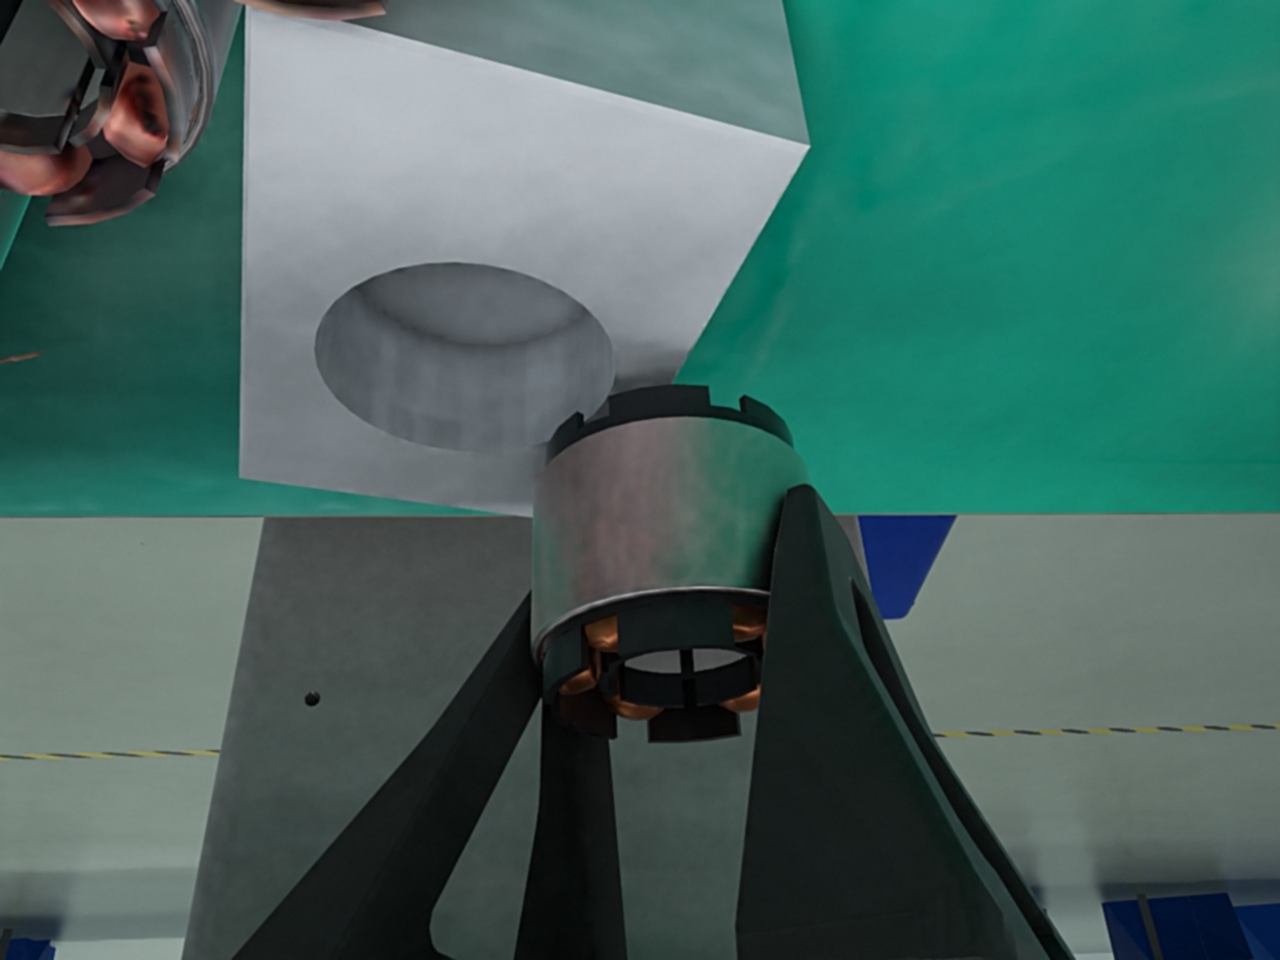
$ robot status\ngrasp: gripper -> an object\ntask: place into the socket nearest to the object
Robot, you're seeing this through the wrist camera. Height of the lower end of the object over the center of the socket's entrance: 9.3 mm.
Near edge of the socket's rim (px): (453, 261)
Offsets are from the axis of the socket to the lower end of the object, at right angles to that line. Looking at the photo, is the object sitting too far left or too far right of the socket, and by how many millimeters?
Too far right, 32.2 mm
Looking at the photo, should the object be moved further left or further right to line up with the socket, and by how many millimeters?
Further left, 32.2 mm
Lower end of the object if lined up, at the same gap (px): (465, 416)
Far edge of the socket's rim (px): (479, 451)
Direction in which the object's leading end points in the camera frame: [-0.05, -0.85, 0.53]
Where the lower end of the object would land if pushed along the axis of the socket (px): (666, 413)
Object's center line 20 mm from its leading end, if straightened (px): (676, 567)
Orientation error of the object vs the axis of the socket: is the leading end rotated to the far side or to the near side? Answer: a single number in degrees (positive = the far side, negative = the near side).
-1
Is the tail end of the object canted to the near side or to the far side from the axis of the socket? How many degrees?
1 degree to the far side
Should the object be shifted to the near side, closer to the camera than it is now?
Yes
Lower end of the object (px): (669, 459)
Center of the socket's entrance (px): (468, 368)
